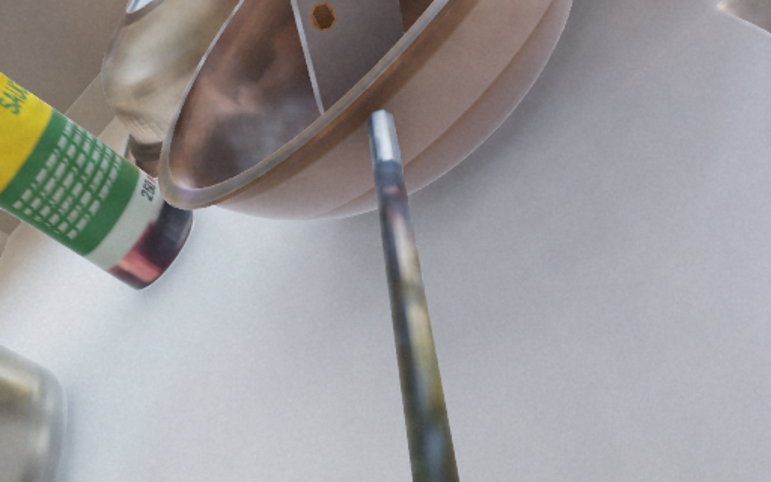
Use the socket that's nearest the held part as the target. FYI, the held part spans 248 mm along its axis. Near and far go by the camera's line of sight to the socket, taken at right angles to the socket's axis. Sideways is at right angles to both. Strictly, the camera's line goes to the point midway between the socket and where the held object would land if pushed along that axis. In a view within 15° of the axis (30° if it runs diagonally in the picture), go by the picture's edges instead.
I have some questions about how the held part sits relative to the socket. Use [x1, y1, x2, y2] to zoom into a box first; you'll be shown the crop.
[260, 0, 490, 230]
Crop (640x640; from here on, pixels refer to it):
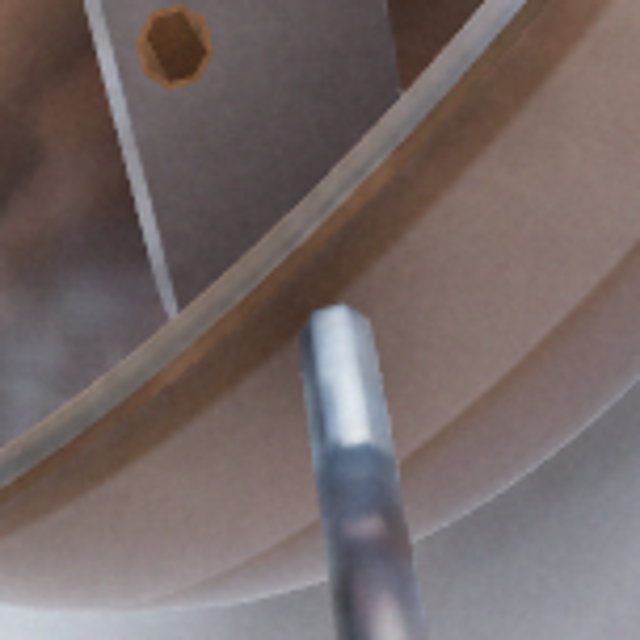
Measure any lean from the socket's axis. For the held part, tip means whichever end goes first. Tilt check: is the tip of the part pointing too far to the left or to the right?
right
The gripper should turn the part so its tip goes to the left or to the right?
So the tip goes to the left.
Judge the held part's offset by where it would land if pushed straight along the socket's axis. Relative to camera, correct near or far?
Near
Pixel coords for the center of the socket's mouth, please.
[174, 47]
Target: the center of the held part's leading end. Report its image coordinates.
[336, 341]
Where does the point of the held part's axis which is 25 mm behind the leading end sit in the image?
[354, 460]
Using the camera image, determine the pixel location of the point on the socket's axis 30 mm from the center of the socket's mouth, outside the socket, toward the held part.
[211, 111]
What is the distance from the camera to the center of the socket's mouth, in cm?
29.5 cm
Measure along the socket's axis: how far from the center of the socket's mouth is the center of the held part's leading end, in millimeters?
96 mm
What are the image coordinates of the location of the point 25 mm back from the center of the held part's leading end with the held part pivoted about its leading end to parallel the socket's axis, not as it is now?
[397, 450]
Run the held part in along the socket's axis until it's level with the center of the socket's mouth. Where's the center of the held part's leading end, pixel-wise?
[185, 72]
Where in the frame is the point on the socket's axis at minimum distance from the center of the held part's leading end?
[323, 309]
